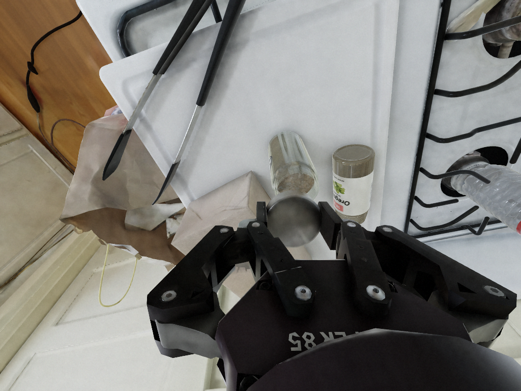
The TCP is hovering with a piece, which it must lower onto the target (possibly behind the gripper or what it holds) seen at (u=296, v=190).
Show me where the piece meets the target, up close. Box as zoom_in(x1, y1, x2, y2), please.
zoom_in(250, 150, 360, 260)
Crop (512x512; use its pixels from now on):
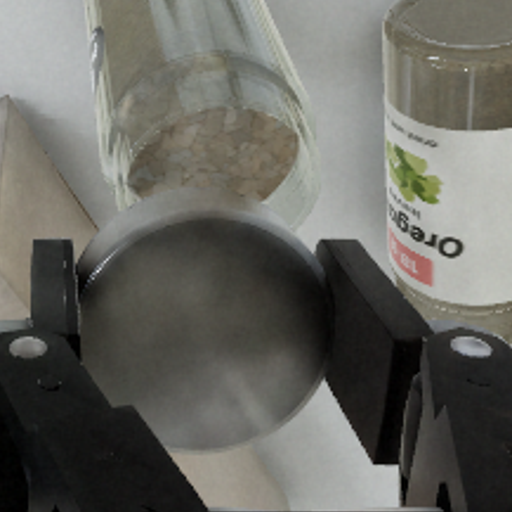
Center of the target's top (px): (218, 188)
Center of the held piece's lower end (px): (191, 308)
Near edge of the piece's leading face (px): (159, 191)
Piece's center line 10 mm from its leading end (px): (201, 331)
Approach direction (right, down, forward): [-0.02, -0.60, 0.80]
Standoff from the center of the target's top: 21.4 mm
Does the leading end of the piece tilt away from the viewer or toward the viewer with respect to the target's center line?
Away
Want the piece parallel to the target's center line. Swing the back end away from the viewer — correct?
Yes
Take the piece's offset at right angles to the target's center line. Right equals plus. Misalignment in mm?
-9.6 mm
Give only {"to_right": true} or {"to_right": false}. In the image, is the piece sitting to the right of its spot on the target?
{"to_right": false}
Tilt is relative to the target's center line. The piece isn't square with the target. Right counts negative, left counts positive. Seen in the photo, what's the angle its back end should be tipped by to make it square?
6°
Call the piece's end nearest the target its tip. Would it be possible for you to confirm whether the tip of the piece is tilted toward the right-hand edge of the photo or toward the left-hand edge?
It is tilted toward the left-hand edge.
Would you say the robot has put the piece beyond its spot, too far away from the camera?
Yes
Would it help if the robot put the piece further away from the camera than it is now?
No
